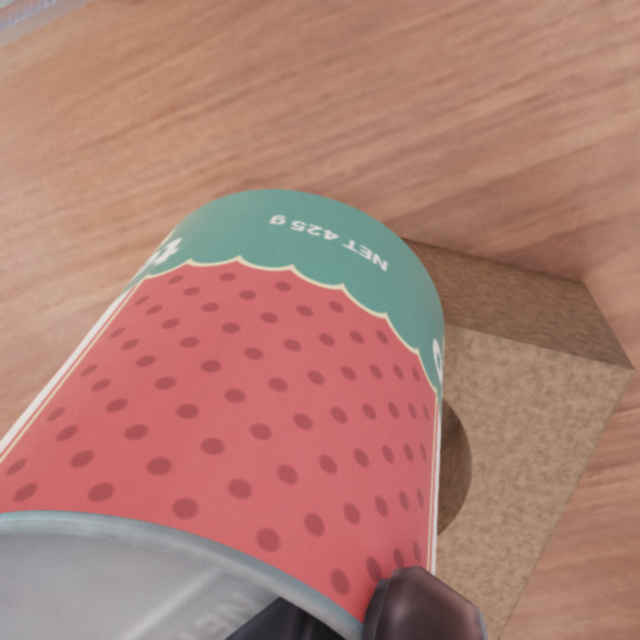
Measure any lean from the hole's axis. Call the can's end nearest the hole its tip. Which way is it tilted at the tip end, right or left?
right

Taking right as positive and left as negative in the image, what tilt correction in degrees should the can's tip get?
-2°

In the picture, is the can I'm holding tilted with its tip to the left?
No

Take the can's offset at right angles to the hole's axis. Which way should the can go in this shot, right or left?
It should go right.

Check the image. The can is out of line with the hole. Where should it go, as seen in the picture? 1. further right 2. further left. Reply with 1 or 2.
1

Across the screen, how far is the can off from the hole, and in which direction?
17 mm to the left

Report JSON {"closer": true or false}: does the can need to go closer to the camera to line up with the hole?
{"closer": false}

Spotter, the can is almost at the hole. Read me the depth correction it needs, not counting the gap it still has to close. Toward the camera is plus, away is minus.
-38 mm

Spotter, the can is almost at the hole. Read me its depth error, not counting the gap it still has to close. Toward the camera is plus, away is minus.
+38 mm

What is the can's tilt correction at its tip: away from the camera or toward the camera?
The tip needs 7° away from the camera.

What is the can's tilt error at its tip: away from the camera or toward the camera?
The tip is off by 7° toward the camera.

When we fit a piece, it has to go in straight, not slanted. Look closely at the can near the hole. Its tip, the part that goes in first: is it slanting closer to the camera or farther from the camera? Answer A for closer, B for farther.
A
